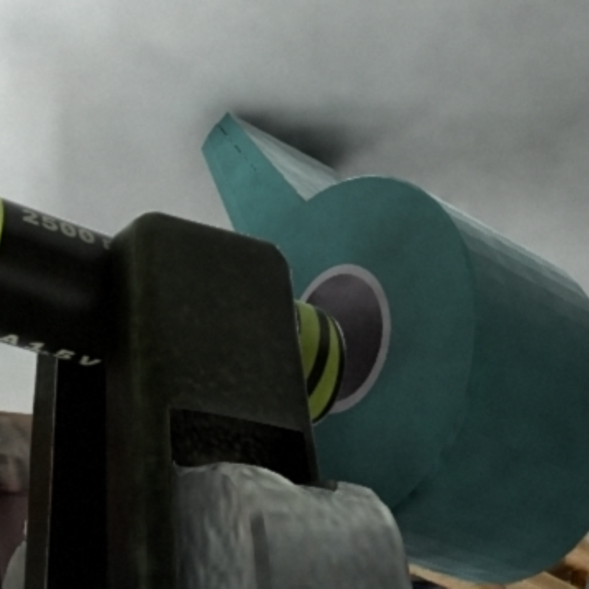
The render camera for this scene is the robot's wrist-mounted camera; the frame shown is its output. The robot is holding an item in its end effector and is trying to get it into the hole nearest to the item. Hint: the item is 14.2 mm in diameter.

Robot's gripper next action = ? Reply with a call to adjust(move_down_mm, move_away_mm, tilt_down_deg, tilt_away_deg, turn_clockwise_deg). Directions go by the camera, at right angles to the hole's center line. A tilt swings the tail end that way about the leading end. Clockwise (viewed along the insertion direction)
adjust(-4.9, 12.5, -4, -4, 0)
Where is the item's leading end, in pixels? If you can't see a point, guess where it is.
[319, 369]
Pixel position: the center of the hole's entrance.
[335, 335]
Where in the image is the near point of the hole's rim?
[378, 352]
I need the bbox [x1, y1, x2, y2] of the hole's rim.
[292, 273, 382, 402]
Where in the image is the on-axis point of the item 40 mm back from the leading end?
[38, 280]
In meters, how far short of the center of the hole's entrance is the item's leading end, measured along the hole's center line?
0.0123 m
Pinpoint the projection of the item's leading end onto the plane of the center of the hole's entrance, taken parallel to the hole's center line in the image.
[386, 397]
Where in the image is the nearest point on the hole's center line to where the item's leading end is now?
[273, 308]
